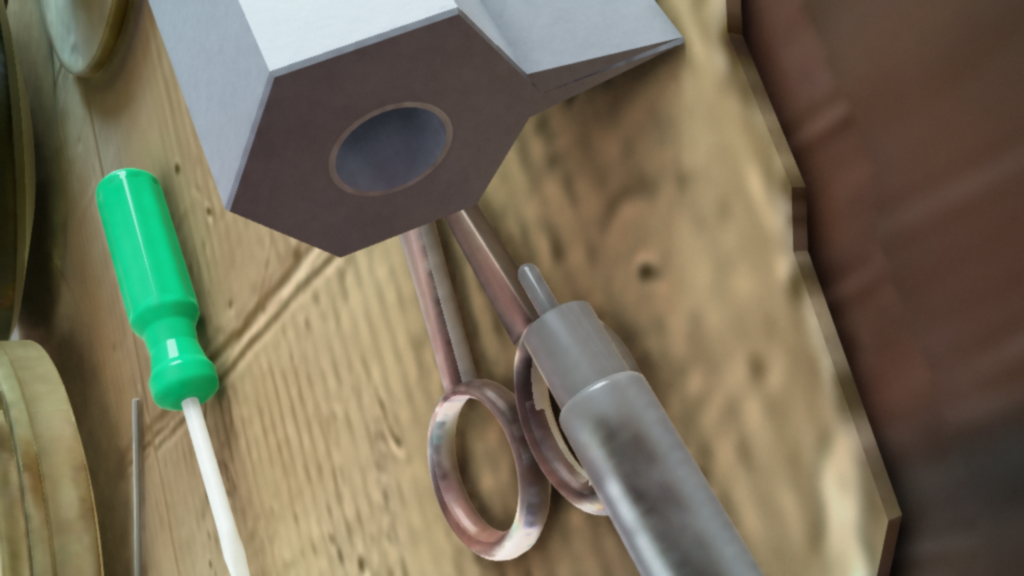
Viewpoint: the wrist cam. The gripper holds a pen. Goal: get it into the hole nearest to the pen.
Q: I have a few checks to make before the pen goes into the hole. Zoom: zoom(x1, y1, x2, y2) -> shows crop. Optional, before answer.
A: zoom(230, 16, 790, 576)
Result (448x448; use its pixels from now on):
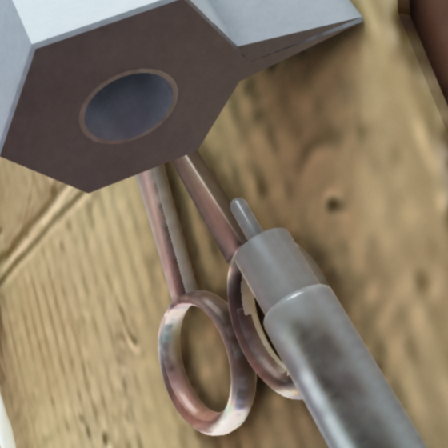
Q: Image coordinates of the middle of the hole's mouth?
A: [129, 108]
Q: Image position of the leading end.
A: [234, 199]
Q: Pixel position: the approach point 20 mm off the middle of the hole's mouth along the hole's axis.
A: [186, 220]
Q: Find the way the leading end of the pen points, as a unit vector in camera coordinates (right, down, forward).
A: [-0.43, -0.78, 0.45]
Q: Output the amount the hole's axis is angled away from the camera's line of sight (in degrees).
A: 52°
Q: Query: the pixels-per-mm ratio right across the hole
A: 7.2
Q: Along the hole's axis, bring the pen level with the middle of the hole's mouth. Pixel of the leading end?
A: [178, 97]
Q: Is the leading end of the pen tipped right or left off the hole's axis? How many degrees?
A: Left, 1°
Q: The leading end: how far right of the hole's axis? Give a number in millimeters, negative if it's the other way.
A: 6.8
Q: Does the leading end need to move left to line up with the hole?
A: Yes
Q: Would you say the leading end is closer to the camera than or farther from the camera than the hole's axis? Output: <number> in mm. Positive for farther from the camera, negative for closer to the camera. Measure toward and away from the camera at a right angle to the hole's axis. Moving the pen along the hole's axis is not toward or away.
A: 3.1
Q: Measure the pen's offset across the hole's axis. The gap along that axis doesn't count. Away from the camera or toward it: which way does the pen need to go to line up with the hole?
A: toward
